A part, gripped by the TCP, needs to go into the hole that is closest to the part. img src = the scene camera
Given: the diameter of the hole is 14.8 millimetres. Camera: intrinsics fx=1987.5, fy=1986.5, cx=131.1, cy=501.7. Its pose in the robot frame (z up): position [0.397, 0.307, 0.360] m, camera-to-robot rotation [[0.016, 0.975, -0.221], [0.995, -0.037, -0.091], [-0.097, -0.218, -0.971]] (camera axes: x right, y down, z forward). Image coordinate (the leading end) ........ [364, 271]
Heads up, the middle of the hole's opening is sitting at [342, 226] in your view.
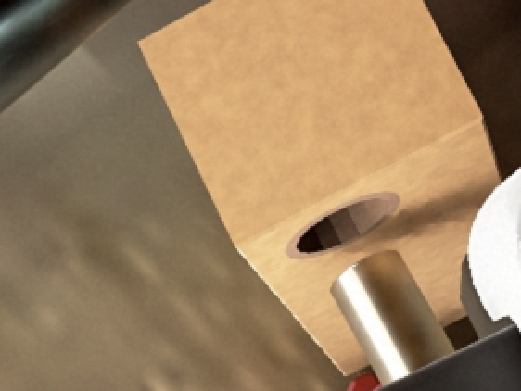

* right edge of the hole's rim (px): [389, 202]
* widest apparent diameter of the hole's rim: 102 px
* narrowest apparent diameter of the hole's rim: 32 px
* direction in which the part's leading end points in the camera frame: [-0.43, -0.86, 0.27]
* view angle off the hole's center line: 72°
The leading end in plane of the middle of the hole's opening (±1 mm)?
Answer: no
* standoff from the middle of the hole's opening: 5.3 mm
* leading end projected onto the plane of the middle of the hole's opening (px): [349, 240]
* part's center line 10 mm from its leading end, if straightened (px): [392, 328]
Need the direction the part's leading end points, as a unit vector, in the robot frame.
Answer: [-0.91, -0.42, -0.03]
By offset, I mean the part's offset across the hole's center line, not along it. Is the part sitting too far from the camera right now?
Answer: Yes
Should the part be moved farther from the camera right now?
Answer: No
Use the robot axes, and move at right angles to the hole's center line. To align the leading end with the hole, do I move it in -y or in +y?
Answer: -y
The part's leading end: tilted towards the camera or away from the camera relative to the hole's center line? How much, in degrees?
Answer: 1° away
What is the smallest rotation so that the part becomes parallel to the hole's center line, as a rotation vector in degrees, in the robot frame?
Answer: [-1, 2, -3]
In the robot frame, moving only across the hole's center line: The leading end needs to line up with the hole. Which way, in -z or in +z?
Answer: +z
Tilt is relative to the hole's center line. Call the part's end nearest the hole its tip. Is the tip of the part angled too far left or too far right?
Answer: Too far left
